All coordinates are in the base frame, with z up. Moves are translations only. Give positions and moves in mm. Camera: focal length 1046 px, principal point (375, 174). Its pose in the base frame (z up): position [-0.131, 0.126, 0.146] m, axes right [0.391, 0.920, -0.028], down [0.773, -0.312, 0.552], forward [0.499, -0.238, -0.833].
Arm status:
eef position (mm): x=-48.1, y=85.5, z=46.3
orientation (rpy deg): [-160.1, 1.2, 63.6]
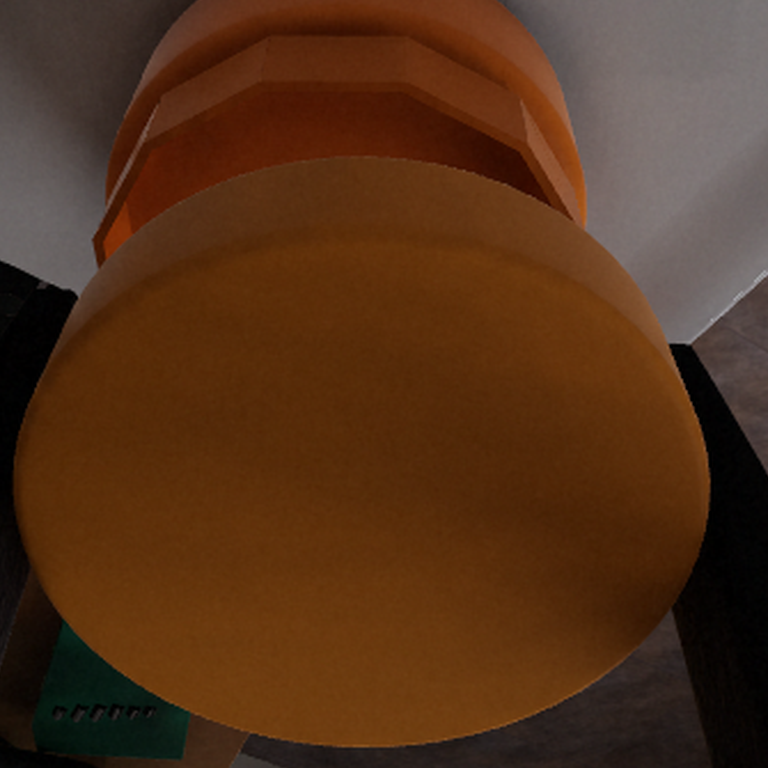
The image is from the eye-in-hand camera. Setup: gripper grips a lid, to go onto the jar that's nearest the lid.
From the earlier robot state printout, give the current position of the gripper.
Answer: x=-48.1, y=85.5, z=46.3
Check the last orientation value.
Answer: [-160.1, 1.2, 63.6]
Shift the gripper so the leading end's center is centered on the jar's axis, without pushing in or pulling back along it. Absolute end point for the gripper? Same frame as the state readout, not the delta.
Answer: x=-52.3, y=82.9, z=46.3
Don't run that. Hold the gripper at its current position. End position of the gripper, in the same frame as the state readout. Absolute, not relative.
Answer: x=-48.1, y=85.5, z=46.3
